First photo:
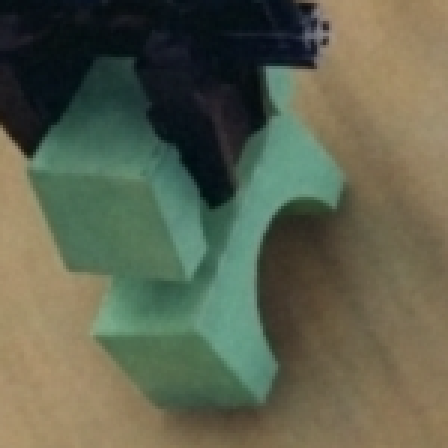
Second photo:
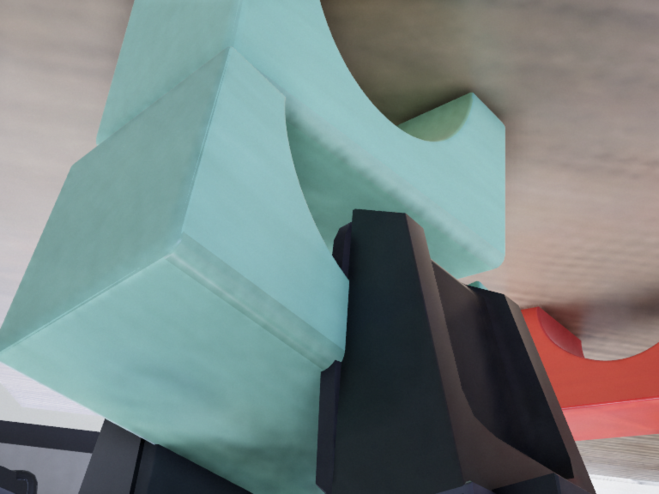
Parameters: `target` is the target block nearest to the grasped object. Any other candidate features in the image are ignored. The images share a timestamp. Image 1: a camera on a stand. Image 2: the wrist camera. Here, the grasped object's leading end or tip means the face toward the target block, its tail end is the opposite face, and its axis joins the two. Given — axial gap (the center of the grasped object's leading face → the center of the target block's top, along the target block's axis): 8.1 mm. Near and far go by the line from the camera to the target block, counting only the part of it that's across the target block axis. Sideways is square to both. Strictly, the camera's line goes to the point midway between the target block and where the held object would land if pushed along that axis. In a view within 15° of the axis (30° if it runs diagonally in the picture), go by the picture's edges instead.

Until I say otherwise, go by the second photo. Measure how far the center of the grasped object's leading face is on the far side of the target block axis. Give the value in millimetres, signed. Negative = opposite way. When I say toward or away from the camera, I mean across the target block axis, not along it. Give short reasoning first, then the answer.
The second photo: leading end at [312, 246], target block at [317, 214]
The first photo: leading end at [183, 178], target block at [183, 215]
Let g be the gap along the axis, d the offset away from the second photo's camera, and s the offset to the right in the second photo
s ≈ -0.2 mm
In the second photo it looks 4.5 mm out along the axis: 0.87 g + 0.5 d = 4.5
In the first photo it looks 5.0 mm across the axis (right is positive): -0.99 d - 0.11 s = 5.0
Solving: g = 8.1 mm, d = -5.0 mm
Answer: -5.0
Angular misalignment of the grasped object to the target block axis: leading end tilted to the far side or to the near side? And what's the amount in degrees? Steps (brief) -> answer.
If it were straight, the grasped object would be seen about 62° from end-on
It's seen about 48° from end-on
Its tail end leans 62 - 48 = 14° to the near side, so its leading end points to the far side
Answer: 14° to the far side
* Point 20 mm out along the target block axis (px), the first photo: [136, 160]
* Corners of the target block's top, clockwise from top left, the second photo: [89, 149], [227, 64], [508, 269], [371, 305]
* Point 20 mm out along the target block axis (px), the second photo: [303, 338]
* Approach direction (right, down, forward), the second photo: [0.09, -0.88, 0.47]
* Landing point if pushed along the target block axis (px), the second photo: [318, 197]
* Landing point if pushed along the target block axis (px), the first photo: [202, 200]
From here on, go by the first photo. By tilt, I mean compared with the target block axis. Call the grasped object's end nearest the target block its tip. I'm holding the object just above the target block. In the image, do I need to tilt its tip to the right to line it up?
Yes
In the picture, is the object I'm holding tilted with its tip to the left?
Yes
